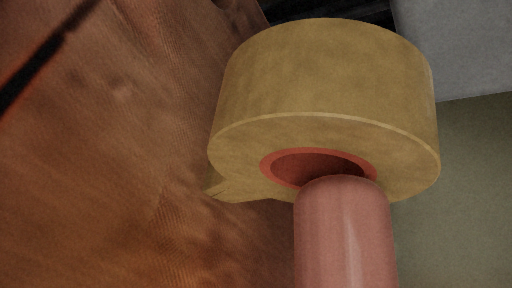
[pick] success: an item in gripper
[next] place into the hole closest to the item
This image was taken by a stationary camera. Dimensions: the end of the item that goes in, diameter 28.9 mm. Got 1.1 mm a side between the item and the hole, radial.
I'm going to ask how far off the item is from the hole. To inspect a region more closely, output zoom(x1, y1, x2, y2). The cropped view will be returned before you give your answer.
zoom(230, 28, 490, 288)
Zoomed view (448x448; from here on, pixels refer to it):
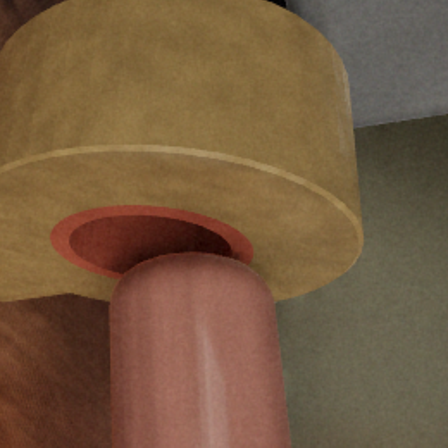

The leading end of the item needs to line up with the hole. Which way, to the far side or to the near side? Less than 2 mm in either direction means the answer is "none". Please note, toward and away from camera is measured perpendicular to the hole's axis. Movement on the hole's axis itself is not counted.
far side

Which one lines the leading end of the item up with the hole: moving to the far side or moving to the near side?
far side

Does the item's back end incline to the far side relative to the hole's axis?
yes

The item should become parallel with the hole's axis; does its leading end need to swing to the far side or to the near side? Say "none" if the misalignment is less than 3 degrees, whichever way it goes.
far side

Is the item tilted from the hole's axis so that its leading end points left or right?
left

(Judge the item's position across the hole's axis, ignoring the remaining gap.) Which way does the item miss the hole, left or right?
right

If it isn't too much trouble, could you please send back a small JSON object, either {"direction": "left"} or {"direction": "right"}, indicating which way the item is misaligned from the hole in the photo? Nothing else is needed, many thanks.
{"direction": "right"}

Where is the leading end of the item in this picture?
(186, 258)

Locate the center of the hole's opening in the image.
(148, 250)

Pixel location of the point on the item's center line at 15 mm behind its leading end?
(191, 340)

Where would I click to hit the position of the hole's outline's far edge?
(148, 277)

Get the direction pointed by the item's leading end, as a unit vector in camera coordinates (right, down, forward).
[0.02, -0.93, 0.35]

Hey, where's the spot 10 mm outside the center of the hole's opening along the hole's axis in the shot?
(144, 299)

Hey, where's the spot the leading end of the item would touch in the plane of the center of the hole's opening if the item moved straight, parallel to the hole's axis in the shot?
(186, 247)
